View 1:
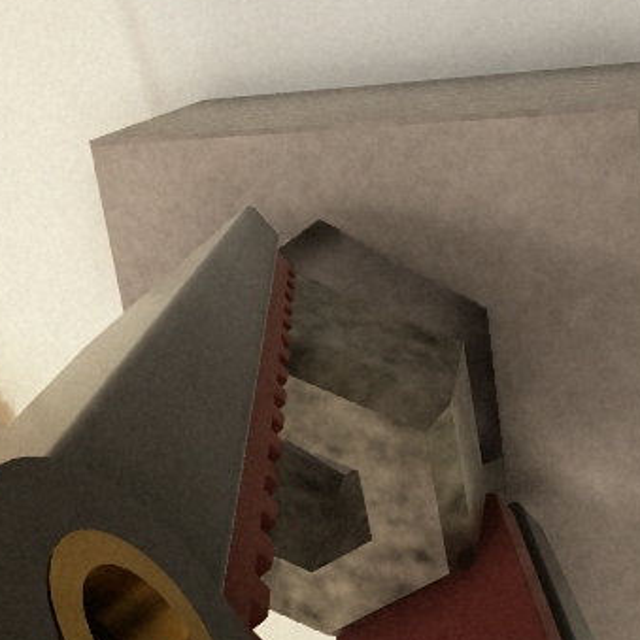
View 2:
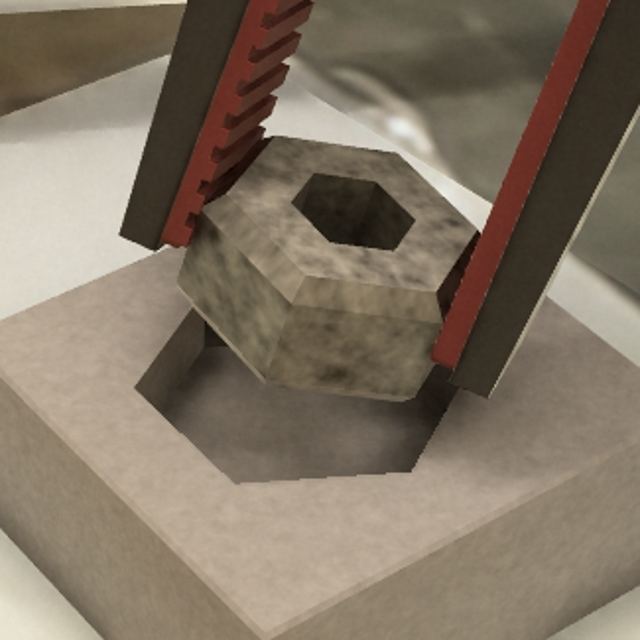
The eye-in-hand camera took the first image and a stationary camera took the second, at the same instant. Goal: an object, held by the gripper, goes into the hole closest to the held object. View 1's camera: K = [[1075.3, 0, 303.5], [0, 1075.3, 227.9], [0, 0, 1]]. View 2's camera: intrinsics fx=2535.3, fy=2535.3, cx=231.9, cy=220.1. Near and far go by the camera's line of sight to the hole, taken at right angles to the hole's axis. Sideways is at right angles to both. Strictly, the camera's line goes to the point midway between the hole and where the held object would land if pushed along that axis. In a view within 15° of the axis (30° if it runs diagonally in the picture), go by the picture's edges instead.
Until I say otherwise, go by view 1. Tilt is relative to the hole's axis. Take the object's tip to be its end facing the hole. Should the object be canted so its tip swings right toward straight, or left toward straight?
Right
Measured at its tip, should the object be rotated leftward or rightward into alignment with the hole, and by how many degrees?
Rightward, 13°
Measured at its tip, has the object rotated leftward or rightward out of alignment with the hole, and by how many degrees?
Leftward, 13°
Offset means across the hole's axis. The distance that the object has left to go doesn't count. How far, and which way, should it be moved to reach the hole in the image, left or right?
0.9 mm left
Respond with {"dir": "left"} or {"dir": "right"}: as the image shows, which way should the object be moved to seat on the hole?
{"dir": "left"}
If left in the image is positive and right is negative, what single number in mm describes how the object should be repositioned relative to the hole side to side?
+0.9 mm
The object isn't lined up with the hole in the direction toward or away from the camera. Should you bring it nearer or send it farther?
Farther
